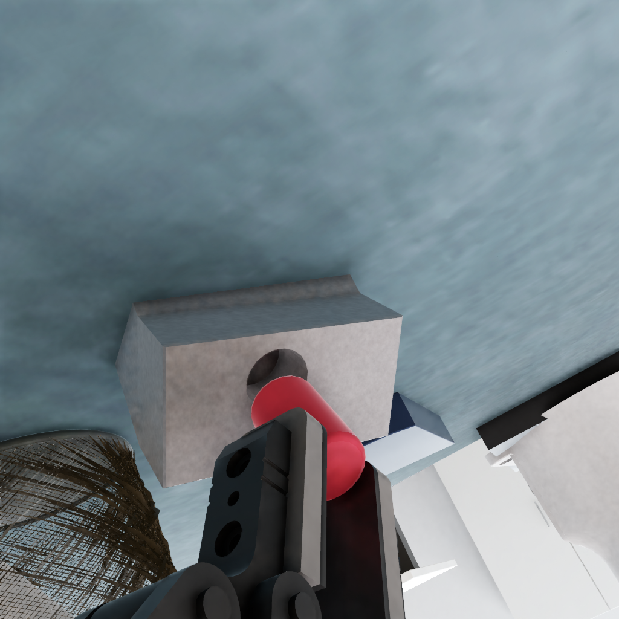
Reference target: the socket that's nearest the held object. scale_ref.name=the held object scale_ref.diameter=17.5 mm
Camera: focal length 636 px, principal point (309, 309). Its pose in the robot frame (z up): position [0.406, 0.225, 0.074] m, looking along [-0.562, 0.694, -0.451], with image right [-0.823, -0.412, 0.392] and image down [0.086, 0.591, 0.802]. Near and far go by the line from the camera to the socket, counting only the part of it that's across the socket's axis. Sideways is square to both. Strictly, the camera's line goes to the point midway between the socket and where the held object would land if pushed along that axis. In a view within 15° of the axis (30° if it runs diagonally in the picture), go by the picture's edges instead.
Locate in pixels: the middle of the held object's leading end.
(282, 404)
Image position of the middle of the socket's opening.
(277, 380)
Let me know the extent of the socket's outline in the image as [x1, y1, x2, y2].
[246, 348, 307, 411]
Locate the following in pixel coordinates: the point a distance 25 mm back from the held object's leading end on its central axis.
(324, 459)
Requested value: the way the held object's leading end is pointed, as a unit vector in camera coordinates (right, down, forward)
[-0.41, -0.36, 0.84]
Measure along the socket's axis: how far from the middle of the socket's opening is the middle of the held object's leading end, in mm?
9 mm
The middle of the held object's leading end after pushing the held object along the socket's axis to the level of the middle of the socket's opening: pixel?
(267, 390)
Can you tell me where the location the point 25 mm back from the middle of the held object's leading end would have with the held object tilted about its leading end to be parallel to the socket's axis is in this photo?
(332, 453)
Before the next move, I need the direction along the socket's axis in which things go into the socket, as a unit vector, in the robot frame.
[-0.09, 0.58, -0.81]
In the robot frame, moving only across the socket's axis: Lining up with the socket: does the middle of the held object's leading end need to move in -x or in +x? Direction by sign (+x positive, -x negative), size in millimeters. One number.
-3
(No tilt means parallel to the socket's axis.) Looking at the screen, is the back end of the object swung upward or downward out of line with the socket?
downward
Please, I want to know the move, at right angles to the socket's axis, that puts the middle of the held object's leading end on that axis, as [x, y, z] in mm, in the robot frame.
[-2.9, -2.1, -1.2]
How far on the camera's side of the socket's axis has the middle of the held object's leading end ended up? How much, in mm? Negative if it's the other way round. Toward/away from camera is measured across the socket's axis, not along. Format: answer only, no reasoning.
0
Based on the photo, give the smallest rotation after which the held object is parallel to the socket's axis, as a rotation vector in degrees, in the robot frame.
[3, -3, -3]
